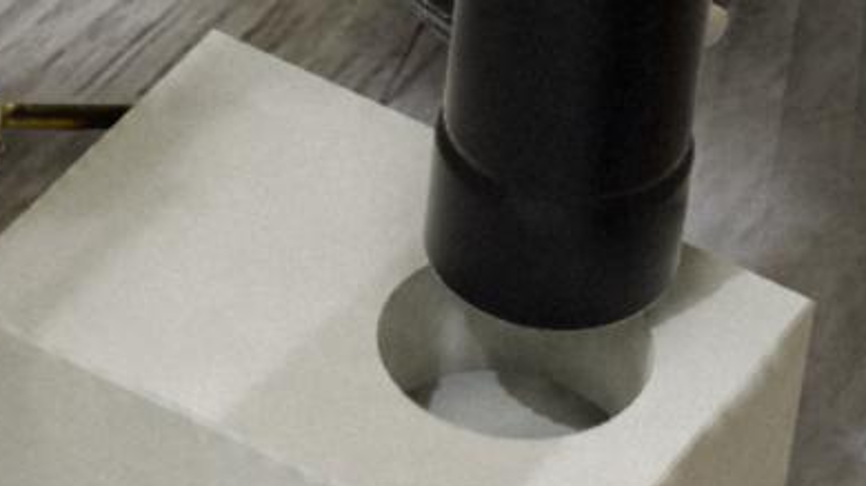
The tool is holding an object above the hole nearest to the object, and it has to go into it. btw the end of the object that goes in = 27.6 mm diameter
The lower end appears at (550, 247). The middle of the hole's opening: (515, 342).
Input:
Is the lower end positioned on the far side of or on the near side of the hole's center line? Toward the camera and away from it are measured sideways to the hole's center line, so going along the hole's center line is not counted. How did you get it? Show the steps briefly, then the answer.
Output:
Lower end at (550, 247), hole at (515, 342)
Gap along the axis ≈ 2.9 mm
Pushed straight in, it lands at (548, 267)
Its miss has a component of 78.2 px to the far side
Scale that way ≈ 6.3 px/mm
Offset = 78.2 / 6.3 = 12.4 mm
So: Far side
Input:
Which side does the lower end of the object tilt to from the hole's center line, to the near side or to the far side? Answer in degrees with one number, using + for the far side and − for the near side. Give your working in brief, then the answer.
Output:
If it were straight, the object would be seen about 48° from end-on
It's seen about 49° from end-on
Its top leans 49 - 48 = 1° to the far side, so its lower end points to the near side
So: -1
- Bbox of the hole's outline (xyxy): [376, 248, 654, 439]
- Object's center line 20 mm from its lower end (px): (569, 105)
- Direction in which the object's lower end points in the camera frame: [-0.09, 0.72, 0.69]
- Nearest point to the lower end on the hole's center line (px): (518, 322)
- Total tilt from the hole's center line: 1 degree
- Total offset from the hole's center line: 12.7 mm
